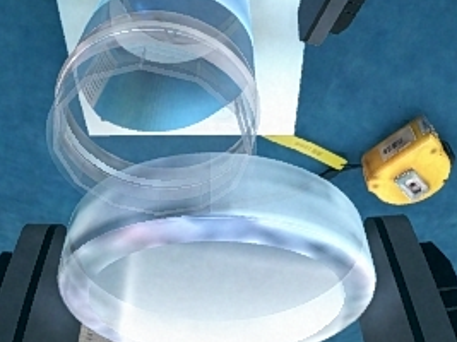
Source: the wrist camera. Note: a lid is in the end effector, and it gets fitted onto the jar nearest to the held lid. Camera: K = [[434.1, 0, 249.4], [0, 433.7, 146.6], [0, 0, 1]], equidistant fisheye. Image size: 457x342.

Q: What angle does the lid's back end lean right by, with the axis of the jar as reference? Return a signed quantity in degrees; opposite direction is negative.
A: 0.4

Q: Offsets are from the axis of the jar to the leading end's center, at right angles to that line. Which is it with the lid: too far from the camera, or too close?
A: Too close to the camera, 5 mm.

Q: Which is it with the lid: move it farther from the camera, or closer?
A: Move it farther from the camera, 5 mm.
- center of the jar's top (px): [150, 153]
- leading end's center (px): [216, 260]
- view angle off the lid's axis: 57.6°
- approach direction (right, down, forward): [-0.04, -0.68, 0.73]
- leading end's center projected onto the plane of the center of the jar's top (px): [217, 146]
